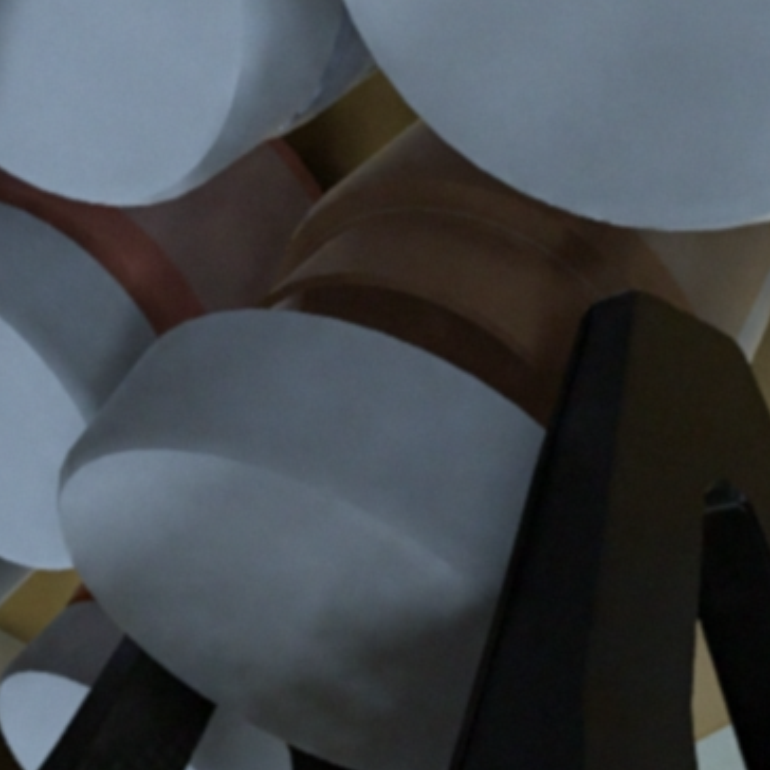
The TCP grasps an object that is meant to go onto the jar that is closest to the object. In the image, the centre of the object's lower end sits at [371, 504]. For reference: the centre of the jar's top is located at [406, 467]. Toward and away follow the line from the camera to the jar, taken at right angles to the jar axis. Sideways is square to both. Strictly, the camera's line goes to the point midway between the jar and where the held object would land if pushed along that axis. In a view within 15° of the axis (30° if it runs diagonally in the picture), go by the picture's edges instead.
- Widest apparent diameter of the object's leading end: 543 px
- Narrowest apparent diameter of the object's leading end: 288 px
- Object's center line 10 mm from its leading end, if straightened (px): [311, 581]
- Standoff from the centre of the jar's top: 7.7 mm
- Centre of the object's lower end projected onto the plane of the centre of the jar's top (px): [412, 452]

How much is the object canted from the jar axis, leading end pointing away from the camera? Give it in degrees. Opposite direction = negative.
-7

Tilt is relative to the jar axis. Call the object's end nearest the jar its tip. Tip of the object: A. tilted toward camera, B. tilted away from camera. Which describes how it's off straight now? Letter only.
A

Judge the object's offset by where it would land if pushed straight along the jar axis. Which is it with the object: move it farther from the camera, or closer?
Move it farther from the camera, 2.1 mm.

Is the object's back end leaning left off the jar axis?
No

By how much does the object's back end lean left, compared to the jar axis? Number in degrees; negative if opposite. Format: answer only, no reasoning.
-9
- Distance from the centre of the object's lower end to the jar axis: 2.1 mm
